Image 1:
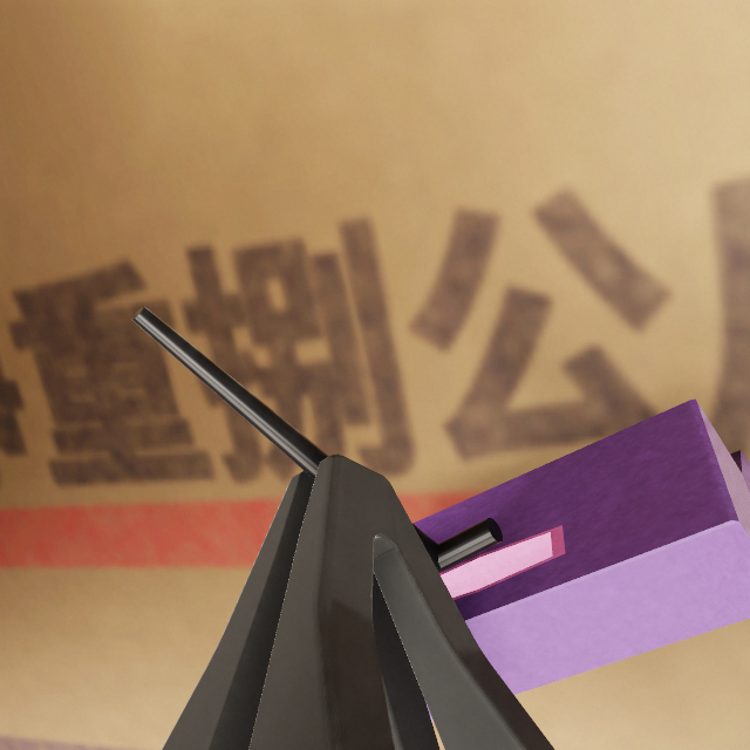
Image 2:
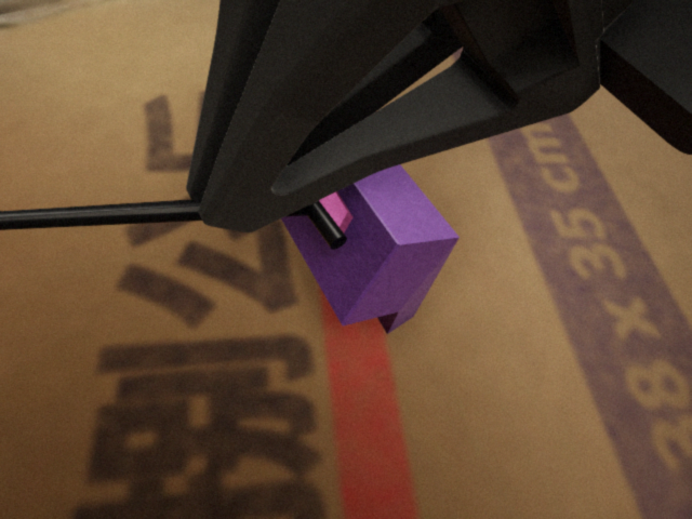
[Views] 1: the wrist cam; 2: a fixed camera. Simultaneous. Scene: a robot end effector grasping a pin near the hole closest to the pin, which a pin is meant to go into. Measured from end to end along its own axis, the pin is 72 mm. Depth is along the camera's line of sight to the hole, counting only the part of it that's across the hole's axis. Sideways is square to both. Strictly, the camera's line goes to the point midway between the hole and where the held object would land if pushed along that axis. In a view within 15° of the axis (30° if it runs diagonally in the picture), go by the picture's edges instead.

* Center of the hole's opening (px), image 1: (479, 572)
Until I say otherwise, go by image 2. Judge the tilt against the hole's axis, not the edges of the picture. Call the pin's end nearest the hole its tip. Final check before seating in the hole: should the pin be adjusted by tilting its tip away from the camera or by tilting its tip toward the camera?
It should be adjusted by tilting its tip 7° toward the camera.
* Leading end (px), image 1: (441, 568)
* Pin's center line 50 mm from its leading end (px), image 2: (113, 214)
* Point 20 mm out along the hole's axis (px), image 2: (249, 182)
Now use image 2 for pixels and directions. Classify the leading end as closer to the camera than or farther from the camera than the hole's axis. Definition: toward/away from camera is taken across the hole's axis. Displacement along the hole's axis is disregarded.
Closer
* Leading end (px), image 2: (317, 203)
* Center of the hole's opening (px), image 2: (317, 181)
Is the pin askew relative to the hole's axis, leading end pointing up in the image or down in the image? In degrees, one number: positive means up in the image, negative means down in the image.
0
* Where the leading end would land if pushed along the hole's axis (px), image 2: (326, 203)
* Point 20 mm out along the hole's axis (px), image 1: (417, 501)
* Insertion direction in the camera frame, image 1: [0.58, 0.71, 0.40]
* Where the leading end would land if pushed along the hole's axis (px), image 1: (449, 578)
